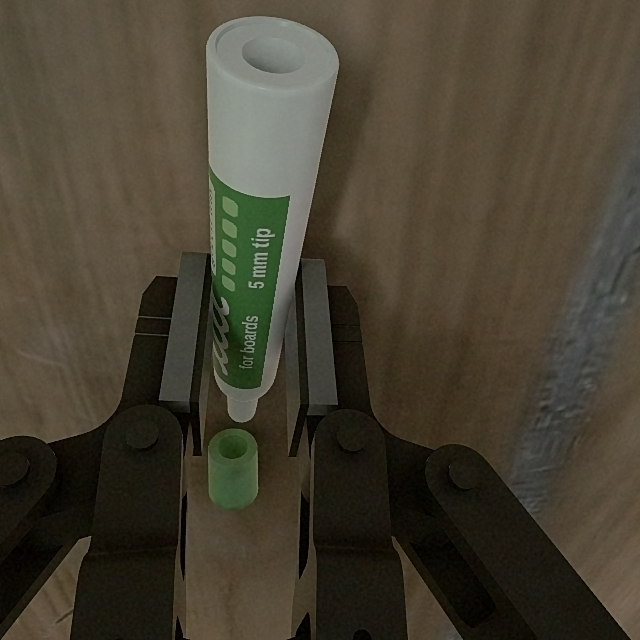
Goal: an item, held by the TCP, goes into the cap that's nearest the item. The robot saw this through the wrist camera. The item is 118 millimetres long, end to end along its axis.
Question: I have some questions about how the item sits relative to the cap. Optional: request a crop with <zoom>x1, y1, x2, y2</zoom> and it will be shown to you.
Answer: <zoom>140, 260, 370, 490</zoom>
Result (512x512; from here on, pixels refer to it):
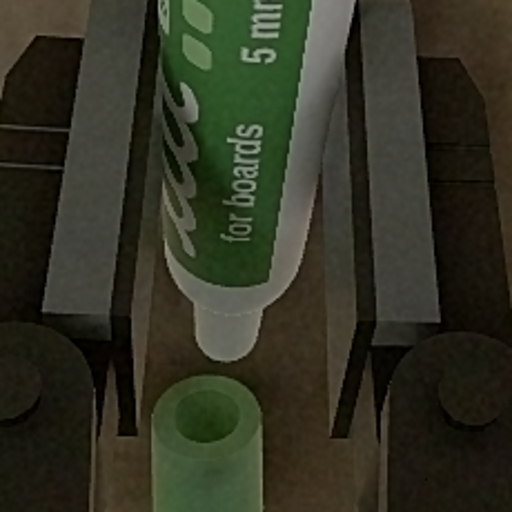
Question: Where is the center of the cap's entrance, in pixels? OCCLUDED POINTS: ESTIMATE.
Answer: (206, 416)
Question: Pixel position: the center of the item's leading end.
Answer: (218, 359)
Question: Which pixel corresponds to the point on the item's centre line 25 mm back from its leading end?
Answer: (225, 270)
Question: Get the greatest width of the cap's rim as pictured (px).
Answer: 67
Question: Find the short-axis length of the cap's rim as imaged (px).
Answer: 52
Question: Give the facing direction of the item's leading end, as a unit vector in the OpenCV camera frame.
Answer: [-0.15, 0.57, 0.81]
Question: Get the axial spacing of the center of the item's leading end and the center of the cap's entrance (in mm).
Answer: 16.0
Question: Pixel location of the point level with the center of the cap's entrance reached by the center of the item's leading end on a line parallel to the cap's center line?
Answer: (218, 434)
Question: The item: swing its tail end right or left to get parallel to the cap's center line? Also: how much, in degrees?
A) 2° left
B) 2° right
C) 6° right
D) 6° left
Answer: A
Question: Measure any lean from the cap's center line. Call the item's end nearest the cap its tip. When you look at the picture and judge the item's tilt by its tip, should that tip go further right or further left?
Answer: The tip should go further right.
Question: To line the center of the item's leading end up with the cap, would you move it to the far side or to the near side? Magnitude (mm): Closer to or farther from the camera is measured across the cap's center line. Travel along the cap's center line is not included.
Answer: 3.5 mm to the far side
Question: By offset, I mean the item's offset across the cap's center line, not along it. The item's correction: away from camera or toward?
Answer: Away from the camera.
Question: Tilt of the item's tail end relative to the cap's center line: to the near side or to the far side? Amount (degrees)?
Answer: 16° to the near side
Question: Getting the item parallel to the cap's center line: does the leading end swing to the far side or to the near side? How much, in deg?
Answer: 16° to the near side
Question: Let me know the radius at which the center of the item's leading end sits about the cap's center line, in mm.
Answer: 3.9
